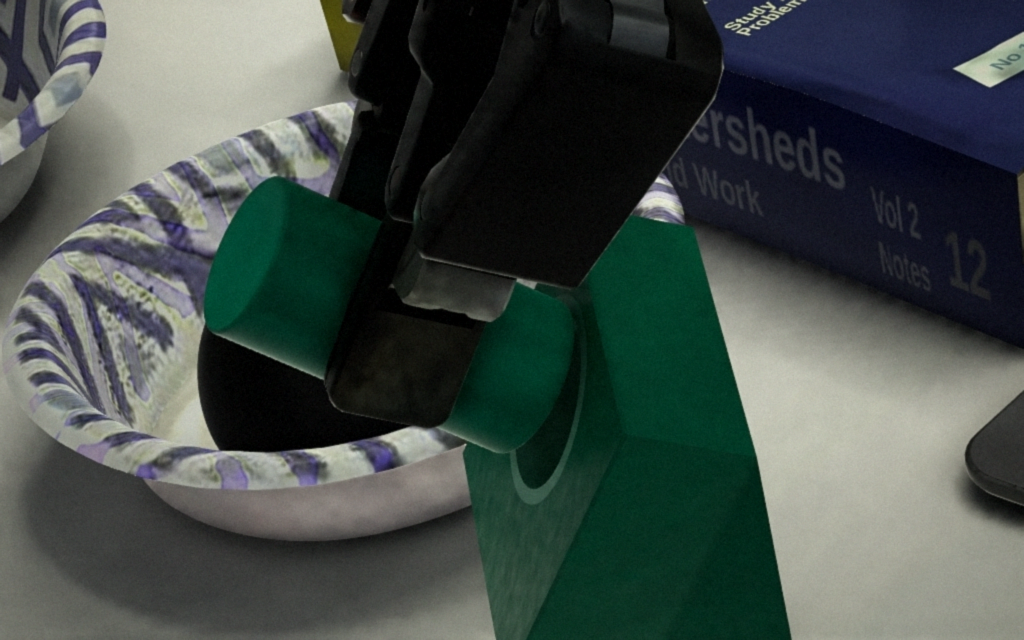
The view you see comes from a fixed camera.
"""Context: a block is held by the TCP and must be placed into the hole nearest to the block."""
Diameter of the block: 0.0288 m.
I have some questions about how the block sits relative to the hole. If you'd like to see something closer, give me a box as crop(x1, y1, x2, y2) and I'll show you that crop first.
crop(140, 20, 700, 580)
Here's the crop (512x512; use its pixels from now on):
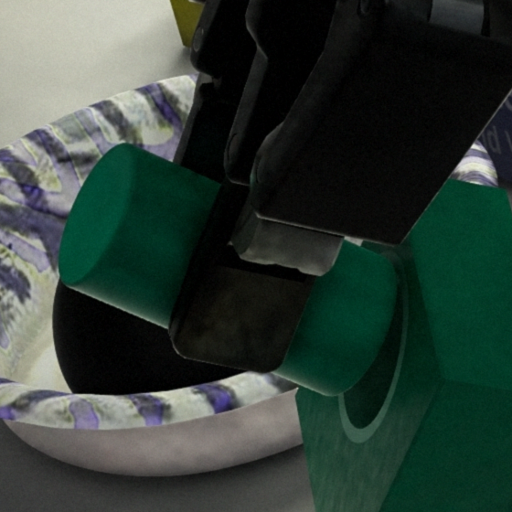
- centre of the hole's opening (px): (372, 346)
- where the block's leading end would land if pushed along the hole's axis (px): (377, 330)
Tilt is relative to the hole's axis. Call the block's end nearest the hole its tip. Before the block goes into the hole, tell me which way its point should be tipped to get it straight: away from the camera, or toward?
Toward
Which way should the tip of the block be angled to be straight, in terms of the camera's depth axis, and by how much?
Toward the camera, 7°
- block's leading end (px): (356, 327)
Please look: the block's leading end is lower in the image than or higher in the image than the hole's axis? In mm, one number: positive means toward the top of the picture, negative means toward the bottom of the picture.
3.2
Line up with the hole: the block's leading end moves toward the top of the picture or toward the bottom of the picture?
down
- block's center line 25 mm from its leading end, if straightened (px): (233, 304)
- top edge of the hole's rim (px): (387, 264)
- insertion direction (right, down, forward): [0.94, 0.17, 0.31]
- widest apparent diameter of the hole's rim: 166 px
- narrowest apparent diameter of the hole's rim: 53 px
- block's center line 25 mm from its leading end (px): (246, 279)
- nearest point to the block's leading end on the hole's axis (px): (351, 342)
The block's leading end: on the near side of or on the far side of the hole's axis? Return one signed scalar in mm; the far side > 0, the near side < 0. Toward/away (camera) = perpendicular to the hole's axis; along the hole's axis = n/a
-1.5
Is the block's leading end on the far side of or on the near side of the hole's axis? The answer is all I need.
near side
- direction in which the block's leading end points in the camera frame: [0.84, 0.37, 0.40]
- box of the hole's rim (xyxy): [343, 264, 402, 428]
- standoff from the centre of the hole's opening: 4.3 mm
